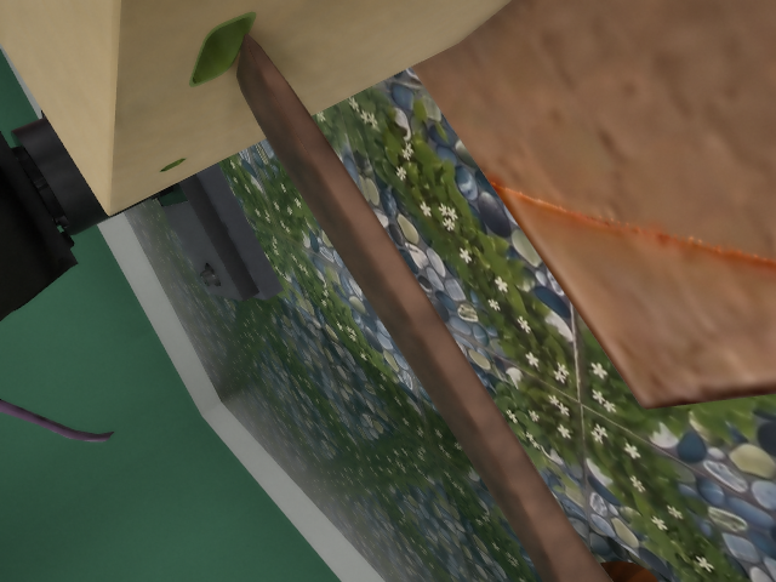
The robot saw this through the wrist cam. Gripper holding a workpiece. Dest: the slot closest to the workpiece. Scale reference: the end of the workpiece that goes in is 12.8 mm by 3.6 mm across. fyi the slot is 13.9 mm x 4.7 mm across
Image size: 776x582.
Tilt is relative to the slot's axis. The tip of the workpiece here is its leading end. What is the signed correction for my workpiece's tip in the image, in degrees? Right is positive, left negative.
3°
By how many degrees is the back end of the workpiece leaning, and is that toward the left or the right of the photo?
3°, toward the right.
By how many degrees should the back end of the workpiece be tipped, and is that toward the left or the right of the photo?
3°, toward the left.
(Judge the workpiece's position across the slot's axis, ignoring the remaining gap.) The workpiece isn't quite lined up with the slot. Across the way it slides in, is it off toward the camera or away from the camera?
away
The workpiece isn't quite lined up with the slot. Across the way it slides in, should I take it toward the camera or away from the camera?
toward
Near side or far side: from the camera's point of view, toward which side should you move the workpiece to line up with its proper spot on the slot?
Near side
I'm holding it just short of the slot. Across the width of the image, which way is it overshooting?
To the right.
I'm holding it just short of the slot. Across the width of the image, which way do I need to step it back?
To the left.
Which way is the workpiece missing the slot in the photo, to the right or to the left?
It's missing it to the right.
